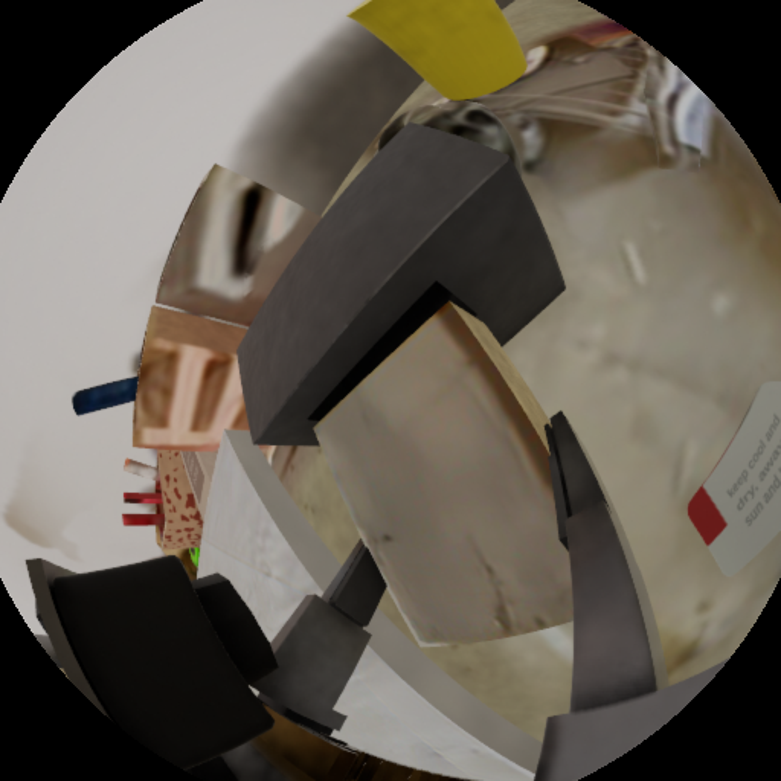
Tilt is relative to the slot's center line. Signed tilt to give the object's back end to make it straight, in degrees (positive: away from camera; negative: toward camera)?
-7°
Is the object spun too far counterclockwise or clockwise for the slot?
Counterclockwise
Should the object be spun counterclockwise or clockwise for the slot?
Clockwise
